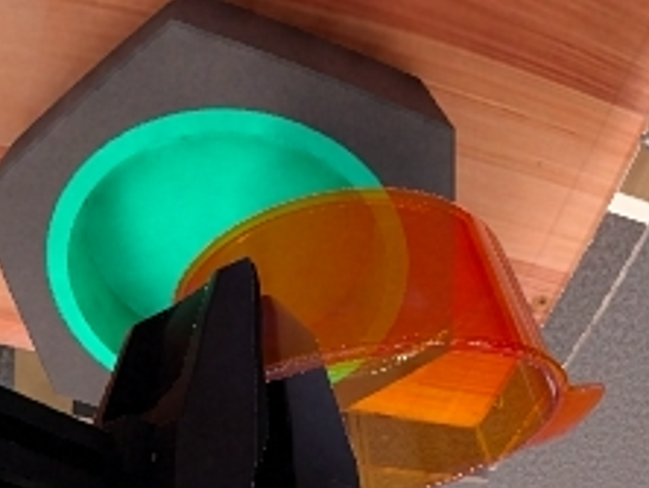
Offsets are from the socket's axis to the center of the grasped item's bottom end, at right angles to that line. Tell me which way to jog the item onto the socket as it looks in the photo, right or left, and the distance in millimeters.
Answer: Left, 27 millimeters
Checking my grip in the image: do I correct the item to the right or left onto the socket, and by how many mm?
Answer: Left, 27 mm
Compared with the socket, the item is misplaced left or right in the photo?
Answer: Right
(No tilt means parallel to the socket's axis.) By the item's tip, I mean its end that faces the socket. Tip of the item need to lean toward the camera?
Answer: No
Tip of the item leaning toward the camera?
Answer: Yes
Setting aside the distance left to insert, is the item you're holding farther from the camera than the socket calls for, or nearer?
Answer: Nearer
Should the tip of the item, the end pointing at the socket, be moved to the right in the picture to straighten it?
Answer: Yes
